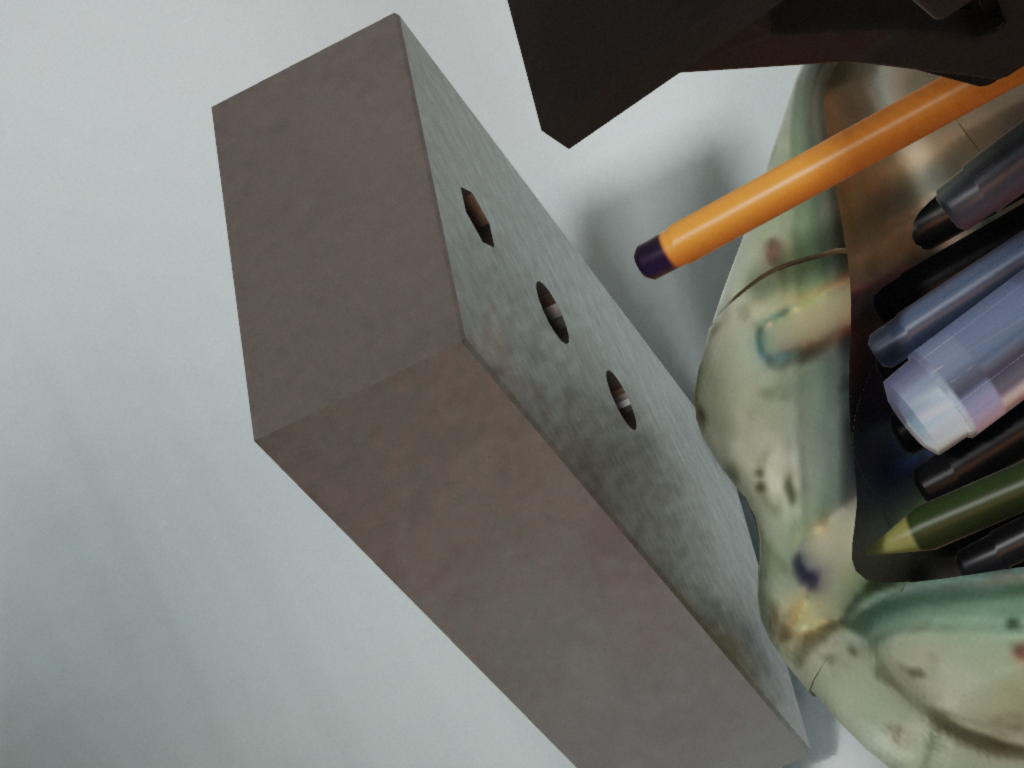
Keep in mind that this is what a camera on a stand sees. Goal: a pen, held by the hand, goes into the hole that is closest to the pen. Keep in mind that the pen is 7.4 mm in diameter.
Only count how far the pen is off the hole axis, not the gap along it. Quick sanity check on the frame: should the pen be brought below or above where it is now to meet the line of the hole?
Below
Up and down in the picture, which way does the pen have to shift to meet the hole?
Down
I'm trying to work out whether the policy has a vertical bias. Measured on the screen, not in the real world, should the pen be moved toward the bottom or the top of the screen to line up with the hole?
Bottom
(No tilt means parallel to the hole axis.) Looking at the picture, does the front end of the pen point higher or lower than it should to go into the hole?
lower
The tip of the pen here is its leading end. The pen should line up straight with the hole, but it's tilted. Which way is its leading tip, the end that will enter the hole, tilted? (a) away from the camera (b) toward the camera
a
